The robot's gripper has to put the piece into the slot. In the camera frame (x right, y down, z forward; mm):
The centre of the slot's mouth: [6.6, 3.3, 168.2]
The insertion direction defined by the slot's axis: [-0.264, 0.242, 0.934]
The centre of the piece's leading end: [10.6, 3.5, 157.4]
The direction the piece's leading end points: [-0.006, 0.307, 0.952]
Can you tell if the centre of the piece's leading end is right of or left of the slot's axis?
Right
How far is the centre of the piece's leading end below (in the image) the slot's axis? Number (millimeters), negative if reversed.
+2.9
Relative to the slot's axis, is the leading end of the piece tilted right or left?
Right
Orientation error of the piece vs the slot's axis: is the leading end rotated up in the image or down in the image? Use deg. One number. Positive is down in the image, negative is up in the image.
+3
